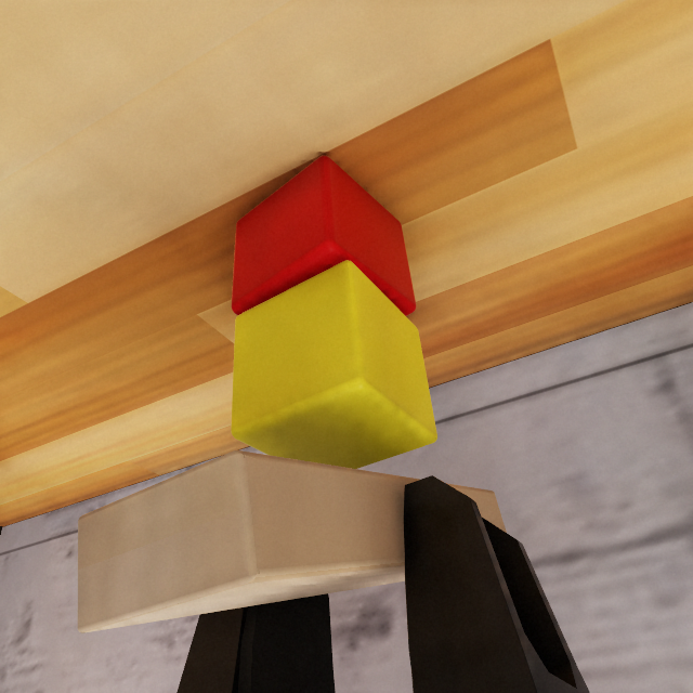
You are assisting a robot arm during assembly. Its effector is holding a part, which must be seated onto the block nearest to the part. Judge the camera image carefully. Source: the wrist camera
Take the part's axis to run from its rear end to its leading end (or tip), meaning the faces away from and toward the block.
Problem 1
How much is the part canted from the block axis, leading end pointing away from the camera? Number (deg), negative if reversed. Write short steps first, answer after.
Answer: If it were straight, the part would be seen about 70° from end-on
It's seen about 80° from end-on
Its rear end leans 80 - 70 = 10° away from the camera, so its leading end points towards the camera
Final answer: -10

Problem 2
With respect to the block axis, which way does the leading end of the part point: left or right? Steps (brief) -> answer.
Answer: Leading end at (342, 499)
10 mm back along its center line: (354, 555)
If it were straight, that would be at (346, 554)
The difference has a component of 7.5 px right
At about 5.66 px/mm, that's 7.5 / 5.66 = 1.3 mm
Its rear end leans asin(1.3 / 10) = 7° that way, so its leading end points left
Final answer: left

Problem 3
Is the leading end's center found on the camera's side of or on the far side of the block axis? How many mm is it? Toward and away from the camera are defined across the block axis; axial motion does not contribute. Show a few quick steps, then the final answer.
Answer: Leading end at (342, 499), block at (338, 441)
Gap along the axis ≈ 10.9 mm
Pushed straight on, it lands at (338, 445)
Its miss has a component of 4.7 px away from the camera
Scale that way ≈ 2.26 px/mm
Offset = 4.7 / 2.26 = 2.1 mm
Final answer: 2.1 mm to the far side
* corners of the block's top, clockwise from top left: (226, 438), (362, 383), (442, 443), (321, 484)
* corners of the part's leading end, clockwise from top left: (74, 516), (237, 446), (494, 489), (389, 522)
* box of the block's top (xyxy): [226, 383, 442, 484]
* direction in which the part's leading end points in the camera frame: [-0.21, -0.89, 0.41]
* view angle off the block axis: 64°
